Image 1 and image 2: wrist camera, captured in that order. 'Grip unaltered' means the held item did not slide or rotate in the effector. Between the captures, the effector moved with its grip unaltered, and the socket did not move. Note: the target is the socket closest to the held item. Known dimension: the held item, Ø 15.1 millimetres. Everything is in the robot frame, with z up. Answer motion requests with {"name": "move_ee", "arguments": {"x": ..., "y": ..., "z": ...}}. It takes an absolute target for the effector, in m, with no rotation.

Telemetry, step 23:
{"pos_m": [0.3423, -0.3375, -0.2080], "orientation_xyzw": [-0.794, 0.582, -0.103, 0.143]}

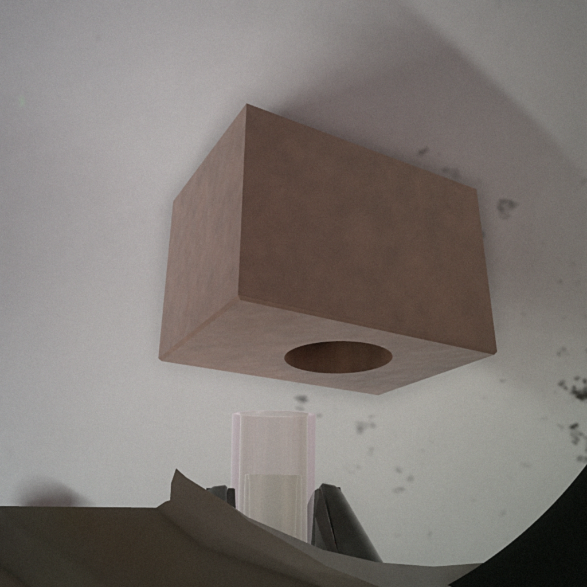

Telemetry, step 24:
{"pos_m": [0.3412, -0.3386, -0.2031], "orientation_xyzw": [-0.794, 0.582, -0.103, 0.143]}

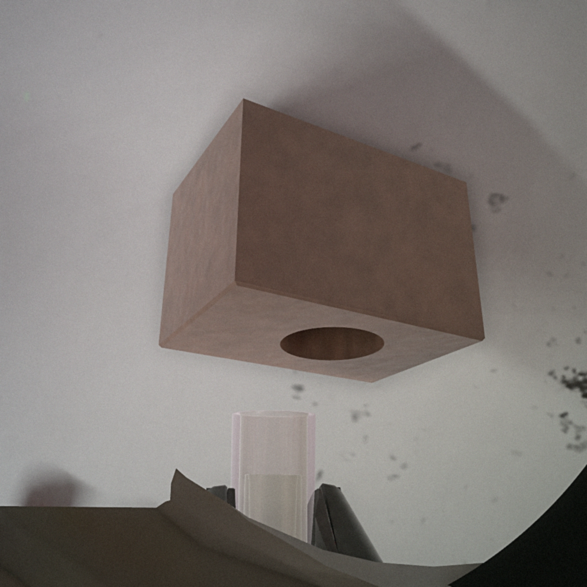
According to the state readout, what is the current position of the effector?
[0.3412, -0.3386, -0.2031]
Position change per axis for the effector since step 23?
[-0.0011, -0.0011, 0.0049]
